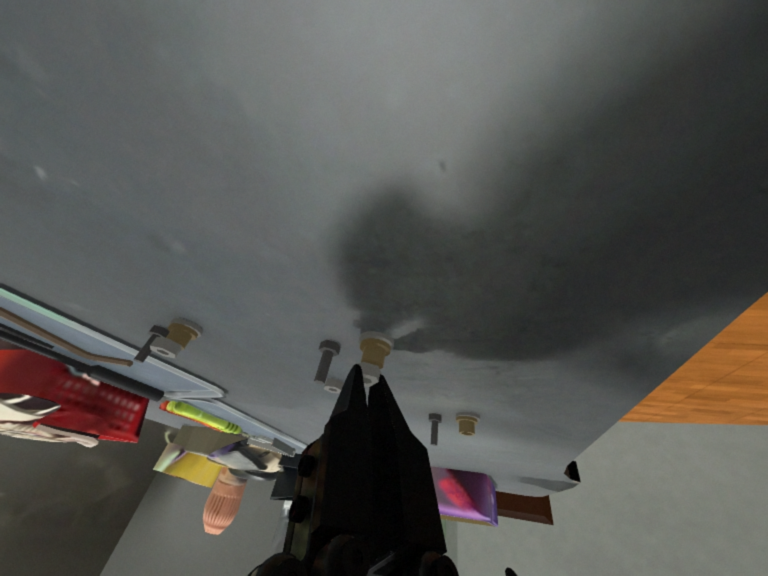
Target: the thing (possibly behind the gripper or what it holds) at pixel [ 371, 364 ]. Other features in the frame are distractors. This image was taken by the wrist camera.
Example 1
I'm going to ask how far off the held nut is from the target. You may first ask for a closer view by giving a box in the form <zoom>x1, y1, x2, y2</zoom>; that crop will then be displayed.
<zoom>320, 300, 420, 400</zoom>
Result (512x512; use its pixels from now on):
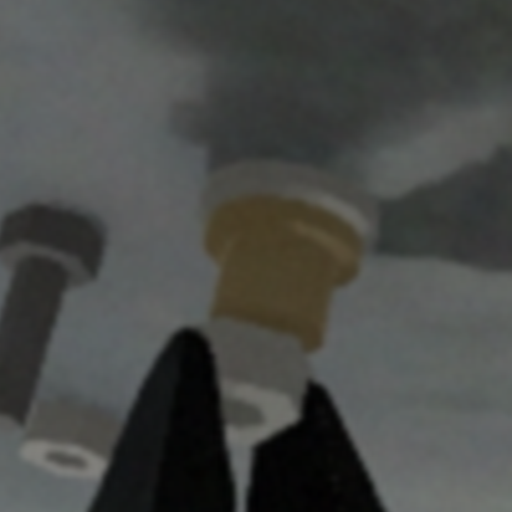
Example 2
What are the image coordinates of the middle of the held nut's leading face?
(242, 355)
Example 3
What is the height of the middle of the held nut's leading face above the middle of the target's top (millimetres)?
2.5 mm
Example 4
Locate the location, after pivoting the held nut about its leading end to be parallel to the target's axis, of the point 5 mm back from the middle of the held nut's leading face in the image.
(230, 414)
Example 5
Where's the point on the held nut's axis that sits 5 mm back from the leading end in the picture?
(231, 412)
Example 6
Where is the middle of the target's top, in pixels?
(266, 331)
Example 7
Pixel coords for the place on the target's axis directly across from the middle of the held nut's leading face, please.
(260, 359)
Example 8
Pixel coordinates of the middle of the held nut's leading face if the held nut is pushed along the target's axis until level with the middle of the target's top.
(248, 327)
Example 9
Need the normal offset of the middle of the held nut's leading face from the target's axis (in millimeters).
1.6 mm
